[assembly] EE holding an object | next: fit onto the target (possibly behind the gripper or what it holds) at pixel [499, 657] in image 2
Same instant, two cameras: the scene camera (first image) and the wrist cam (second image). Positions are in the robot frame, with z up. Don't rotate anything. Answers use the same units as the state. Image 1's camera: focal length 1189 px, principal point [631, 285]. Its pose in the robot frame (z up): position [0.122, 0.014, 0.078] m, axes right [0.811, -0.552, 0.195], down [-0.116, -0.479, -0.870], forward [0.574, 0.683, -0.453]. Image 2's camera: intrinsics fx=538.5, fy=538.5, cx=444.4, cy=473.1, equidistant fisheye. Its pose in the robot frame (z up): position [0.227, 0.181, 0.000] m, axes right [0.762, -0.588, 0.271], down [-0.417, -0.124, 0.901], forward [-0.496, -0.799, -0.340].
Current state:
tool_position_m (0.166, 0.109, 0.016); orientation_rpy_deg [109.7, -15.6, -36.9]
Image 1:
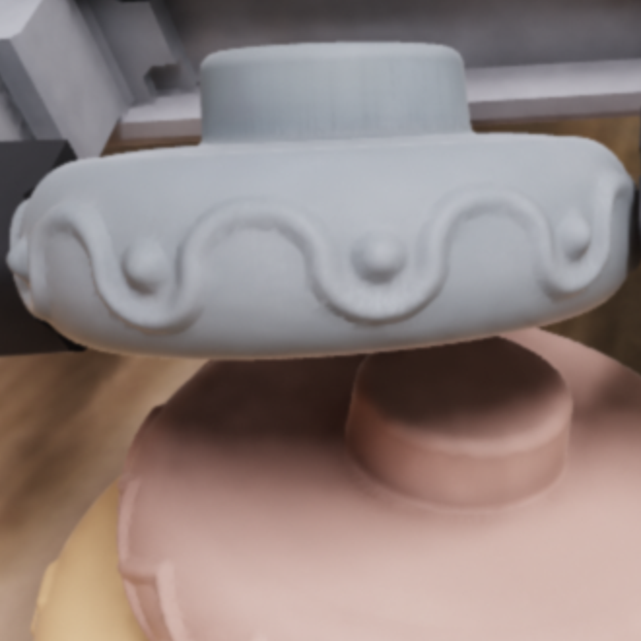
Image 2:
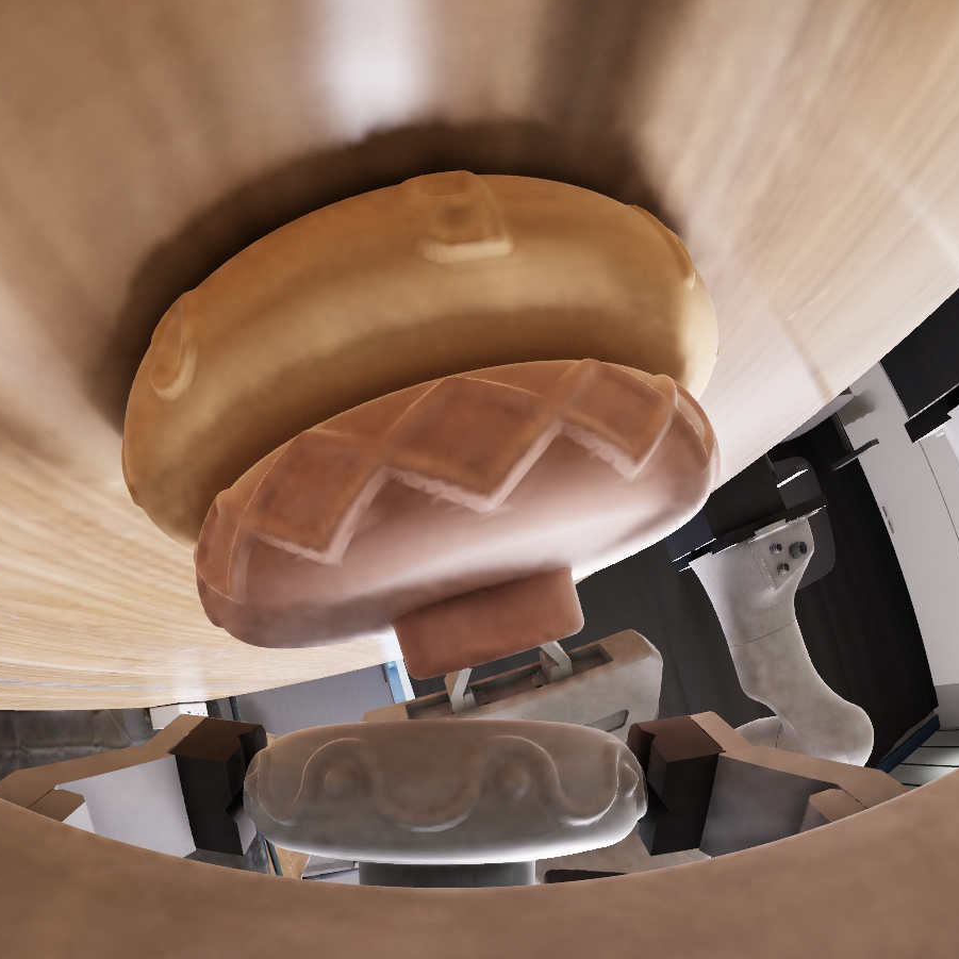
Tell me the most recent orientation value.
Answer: [109.7, -15.6, -36.9]
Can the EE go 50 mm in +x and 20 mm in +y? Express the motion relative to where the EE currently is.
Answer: (0.050, 0.020, 0.000)
